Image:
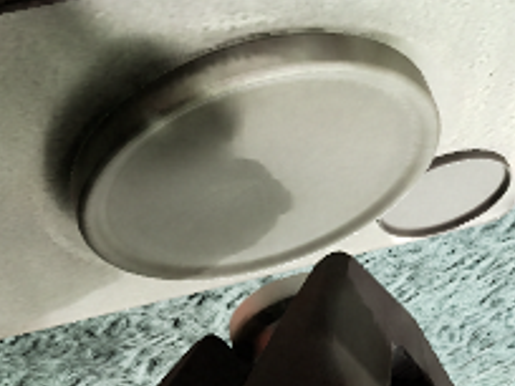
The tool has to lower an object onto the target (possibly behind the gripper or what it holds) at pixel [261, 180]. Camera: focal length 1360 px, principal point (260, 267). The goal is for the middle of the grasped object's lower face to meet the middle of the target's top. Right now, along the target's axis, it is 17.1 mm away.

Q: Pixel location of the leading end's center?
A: (297, 313)
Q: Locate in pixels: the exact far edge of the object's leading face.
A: (309, 349)
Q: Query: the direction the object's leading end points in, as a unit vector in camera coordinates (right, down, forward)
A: [-0.24, -0.78, 0.58]
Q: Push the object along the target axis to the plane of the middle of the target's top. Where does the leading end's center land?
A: (257, 193)
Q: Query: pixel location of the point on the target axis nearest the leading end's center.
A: (302, 301)
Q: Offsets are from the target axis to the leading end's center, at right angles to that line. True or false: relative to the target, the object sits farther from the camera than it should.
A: True
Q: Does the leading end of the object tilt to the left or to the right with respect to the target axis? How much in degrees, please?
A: 1 deg right
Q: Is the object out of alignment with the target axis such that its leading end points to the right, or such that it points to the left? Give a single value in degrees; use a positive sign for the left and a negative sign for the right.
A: -1
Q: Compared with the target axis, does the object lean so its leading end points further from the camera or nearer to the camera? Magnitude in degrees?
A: 8 deg further
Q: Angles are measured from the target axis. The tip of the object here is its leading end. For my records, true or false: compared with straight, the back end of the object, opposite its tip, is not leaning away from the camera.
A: True
